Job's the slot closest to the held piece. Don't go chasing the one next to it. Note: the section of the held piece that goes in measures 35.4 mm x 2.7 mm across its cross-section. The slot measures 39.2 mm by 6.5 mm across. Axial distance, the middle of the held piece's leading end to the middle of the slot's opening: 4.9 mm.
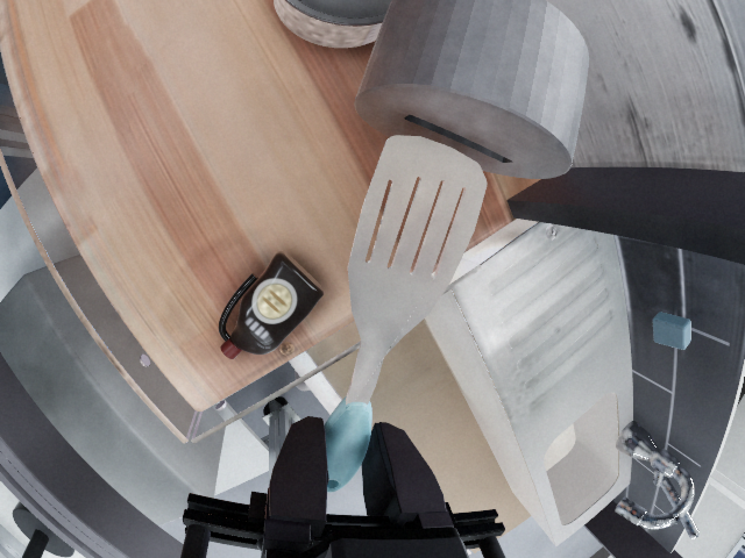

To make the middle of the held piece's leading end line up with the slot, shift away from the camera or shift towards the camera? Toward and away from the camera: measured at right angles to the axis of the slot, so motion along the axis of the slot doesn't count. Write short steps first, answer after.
Leading end at (444, 144), slot at (461, 139)
Gap along the axis ≈ 4.9 mm
Pushed straight in, it lands at (448, 130)
Its miss has a component of 5.1 px towards the camera
Scale that way ≈ 0.94 px/mm
Offset = 5.1 / 0.94 = 5.4 mm
=> away

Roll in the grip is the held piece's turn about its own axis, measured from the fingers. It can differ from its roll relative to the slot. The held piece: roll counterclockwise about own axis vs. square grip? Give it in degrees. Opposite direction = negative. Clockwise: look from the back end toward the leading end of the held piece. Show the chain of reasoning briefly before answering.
Across its leading end, its midline runs from (407, 131) to (477, 158)
Square in the fingers, that would run from (408, 131) to (477, 158)
So it's rolled about 2° counterclockwise
=> 2

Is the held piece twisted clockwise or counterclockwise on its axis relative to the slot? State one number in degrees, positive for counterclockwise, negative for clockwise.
6

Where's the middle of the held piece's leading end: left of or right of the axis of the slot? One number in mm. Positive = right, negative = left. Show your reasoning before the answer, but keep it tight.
Leading end at (444, 144), slot at (461, 139)
Gap along the axis ≈ 4.9 mm
Pushed straight in, it lands at (448, 130)
Its miss has a component of 15.0 px left
Scale that way ≈ 3.21 px/mm
Offset = 15.0 / 3.21 = 4.7 mm
=> -4.7

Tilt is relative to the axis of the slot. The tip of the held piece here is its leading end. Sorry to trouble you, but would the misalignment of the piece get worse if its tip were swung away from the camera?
No

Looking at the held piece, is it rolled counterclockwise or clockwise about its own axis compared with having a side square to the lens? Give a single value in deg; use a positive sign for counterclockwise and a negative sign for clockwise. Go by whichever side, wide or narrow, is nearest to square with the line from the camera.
-16

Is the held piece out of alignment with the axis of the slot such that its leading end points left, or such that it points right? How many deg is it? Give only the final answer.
right, 1 deg

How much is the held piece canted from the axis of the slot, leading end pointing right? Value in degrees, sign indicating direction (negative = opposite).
1

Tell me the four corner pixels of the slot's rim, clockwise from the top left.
(402, 118), (409, 114), (514, 162), (502, 163)

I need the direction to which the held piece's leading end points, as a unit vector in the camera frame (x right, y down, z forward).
[0.30, -0.93, -0.20]

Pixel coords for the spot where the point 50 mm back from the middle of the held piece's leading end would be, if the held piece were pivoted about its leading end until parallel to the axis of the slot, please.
(396, 301)
